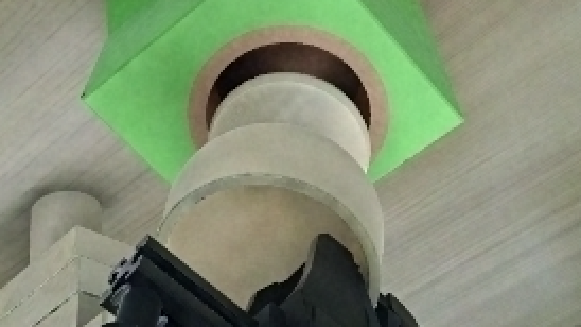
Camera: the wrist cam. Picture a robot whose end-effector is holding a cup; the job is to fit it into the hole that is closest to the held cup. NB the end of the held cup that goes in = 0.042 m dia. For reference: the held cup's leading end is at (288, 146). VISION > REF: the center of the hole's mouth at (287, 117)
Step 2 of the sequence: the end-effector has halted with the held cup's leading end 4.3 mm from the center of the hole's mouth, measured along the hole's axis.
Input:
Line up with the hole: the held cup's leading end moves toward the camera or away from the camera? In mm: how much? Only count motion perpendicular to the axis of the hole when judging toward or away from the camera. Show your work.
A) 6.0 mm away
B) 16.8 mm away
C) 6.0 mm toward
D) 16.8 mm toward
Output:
Leading end at (288, 146), hole at (287, 117)
Gap along the axis ≈ 4.3 mm
Pushed straight in, it lands at (288, 137)
Its miss has a component of 20.0 px away from the camera
Scale that way ≈ 3.34 px/mm
Offset = 20.0 / 3.34 = 6.0 mm
Answer: C

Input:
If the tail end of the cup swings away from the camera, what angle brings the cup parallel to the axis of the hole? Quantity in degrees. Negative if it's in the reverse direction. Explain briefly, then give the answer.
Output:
Leading end at (288, 146)
50 mm back along its center line: (268, 257)
If it were straight, that would be at (289, 268)
The difference has a component of 10.5 px toward the camera
At about 3.89 px/mm, that's 10.5 / 3.89 = 2.7 mm
Its tail end leans asin(2.7 / 50) = 3° that way, so its leading end points away from the camera
Answer: 3

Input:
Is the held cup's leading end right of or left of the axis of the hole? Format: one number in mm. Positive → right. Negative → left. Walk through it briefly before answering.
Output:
Leading end at (288, 146), hole at (287, 117)
Gap along the axis ≈ 4.3 mm
Pushed straight in, it lands at (288, 137)
Its miss has a component of 0.4 px right
Scale that way ≈ 3.82 px/mm
Offset = 0.4 / 3.82 = 0.1 mm
Answer: 0.1

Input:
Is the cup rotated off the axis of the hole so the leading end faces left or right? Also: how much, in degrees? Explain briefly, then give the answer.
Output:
Leading end at (288, 146)
50 mm back along its center line: (268, 257)
If it were straight, that would be at (289, 268)
The difference has a component of 21.0 px left
At about 4.81 px/mm, that's 21.0 / 4.81 = 4.4 mm
Its tail end leans asin(4.4 / 50) = 5° that way, so its leading end points right
Answer: 5 degrees right
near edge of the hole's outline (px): (287, 42)
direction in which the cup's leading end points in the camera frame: [0.13, -0.38, 0.92]
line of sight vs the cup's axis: 28 degrees
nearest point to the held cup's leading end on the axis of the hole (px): (287, 125)
